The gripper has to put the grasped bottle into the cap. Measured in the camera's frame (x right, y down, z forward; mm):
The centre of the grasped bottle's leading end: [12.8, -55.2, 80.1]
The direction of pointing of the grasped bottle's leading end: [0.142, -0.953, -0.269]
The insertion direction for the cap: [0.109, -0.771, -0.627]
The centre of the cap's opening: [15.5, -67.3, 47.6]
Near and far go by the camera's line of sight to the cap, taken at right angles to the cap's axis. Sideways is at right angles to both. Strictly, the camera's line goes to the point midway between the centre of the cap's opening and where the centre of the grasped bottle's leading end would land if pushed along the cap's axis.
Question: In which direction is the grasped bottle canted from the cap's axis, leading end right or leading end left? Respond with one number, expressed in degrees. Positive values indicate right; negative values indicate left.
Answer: -1.0
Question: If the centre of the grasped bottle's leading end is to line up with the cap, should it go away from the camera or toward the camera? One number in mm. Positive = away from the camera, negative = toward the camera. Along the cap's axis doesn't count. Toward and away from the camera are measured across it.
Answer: -17.4
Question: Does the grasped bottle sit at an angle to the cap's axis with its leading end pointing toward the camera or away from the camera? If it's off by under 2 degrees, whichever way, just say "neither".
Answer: away
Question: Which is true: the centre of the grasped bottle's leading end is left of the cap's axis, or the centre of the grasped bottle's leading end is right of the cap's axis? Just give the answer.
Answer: left
